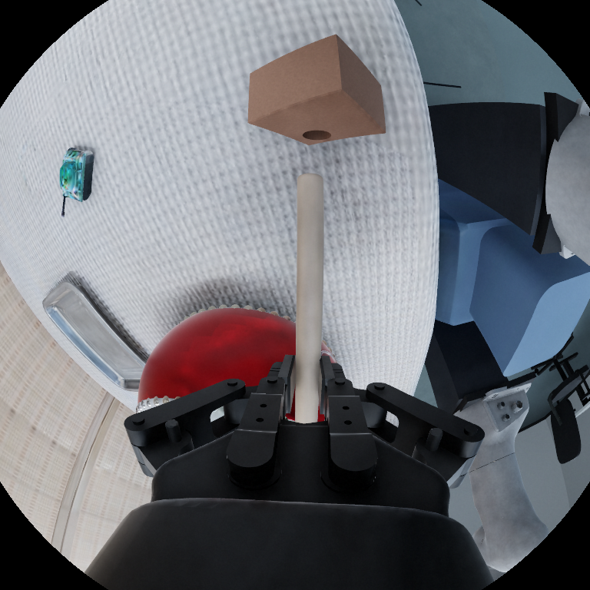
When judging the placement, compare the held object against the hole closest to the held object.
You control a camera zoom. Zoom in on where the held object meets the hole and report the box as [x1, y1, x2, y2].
[220, 110, 370, 260]
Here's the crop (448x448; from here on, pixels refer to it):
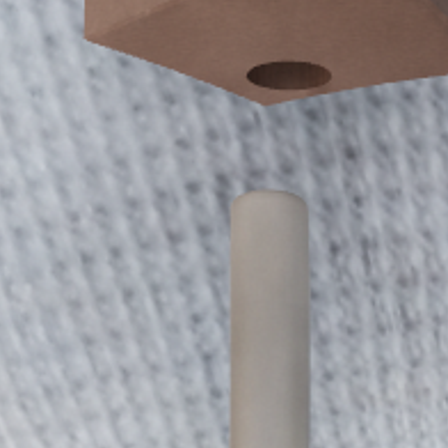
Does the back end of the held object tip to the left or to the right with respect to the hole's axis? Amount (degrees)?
0°
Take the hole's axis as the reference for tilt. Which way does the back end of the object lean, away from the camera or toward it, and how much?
Toward the camera, 8 degrees.
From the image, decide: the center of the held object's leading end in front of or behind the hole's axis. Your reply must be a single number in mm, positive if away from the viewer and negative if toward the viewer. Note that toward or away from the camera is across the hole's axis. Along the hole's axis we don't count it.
4
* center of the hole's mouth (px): [289, 76]
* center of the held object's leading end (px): [269, 198]
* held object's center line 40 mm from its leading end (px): [269, 395]
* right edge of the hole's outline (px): [332, 76]
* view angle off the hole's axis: 69°
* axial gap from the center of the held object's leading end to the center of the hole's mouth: 25 mm
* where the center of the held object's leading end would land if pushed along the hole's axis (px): [267, 82]
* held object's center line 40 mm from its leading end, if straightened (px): [270, 395]
